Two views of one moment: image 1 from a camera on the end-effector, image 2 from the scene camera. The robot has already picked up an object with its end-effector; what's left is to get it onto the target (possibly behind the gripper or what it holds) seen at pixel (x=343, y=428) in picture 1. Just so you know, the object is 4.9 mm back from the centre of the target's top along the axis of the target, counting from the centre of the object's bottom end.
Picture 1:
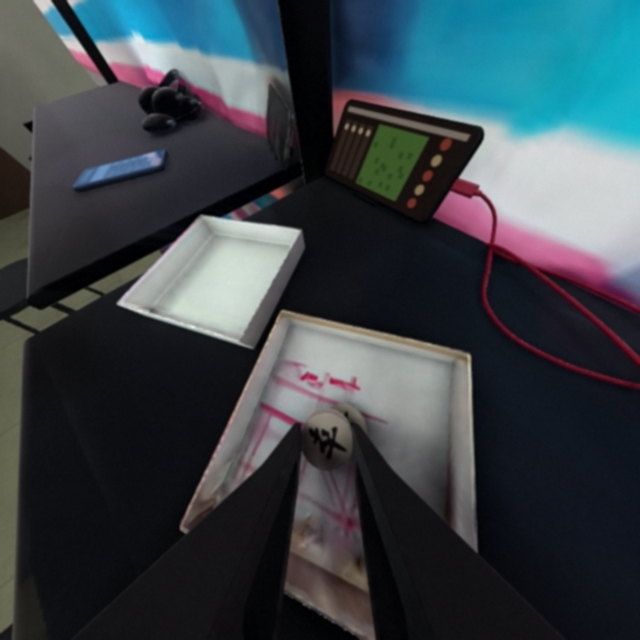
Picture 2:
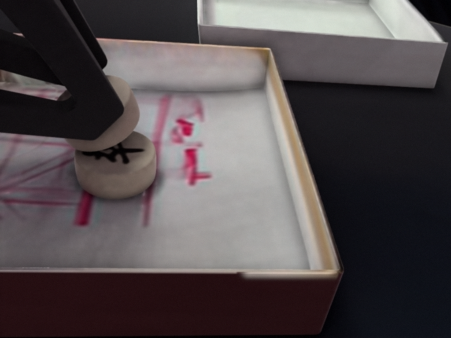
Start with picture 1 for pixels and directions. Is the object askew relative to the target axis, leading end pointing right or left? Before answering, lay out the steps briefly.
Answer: Leading end at (327, 433)
10 mm back along its center line: (326, 441)
If it were straight, that would be at (325, 433)
The difference has a component of 1.2 px right
At about 2.02 px/mm, that's 1.2 / 2.02 = 0.6 mm
Its tail end leans asin(0.6 / 10) = 3° that way, so its leading end points left
=> left

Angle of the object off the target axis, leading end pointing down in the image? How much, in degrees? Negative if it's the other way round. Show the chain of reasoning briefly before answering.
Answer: Leading end at (327, 433)
10 mm back along its center line: (326, 441)
If it were straight, that would be at (325, 433)
The difference has a component of 7.4 px down in the image
At about 2.36 px/mm, that's 7.4 / 2.36 = 3.1 mm
Its tail end leans asin(3.1 / 10) = 18° that way, so its leading end points up in the image
=> -18

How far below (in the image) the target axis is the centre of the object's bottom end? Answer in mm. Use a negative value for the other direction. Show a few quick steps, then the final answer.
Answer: Leading end at (327, 433), target at (343, 428)
Gap along the axis ≈ 4.9 mm
Pushed straight on, it lands at (327, 433)
Its miss has a component of 4.5 px down in the image
Scale that way ≈ 2.04 px/mm
Offset = 4.5 / 2.04 = 2.2 mm
=> 2.2

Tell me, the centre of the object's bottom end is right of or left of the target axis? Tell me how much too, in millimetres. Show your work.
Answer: Leading end at (327, 433), target at (343, 428)
Gap along the axis ≈ 4.9 mm
Pushed straight on, it lands at (327, 433)
Its miss has a component of 15.7 px left
Scale that way ≈ 1.78 px/mm
Offset = 15.7 / 1.78 = 8.8 mm
=> left, 8.8 mm
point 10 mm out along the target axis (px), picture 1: (343, 428)
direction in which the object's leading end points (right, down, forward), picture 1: [0.04, 0.19, 0.98]
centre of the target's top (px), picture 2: (115, 149)
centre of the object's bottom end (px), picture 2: (102, 123)
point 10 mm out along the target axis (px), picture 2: (113, 124)
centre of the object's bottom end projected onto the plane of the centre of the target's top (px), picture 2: (103, 135)

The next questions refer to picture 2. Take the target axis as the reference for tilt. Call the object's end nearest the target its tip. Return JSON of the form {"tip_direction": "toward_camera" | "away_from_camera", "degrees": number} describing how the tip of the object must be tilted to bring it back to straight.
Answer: {"tip_direction": "toward_camera", "degrees": 6}

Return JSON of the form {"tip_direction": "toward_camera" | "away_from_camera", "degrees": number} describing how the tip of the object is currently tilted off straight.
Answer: {"tip_direction": "away_from_camera", "degrees": 6}
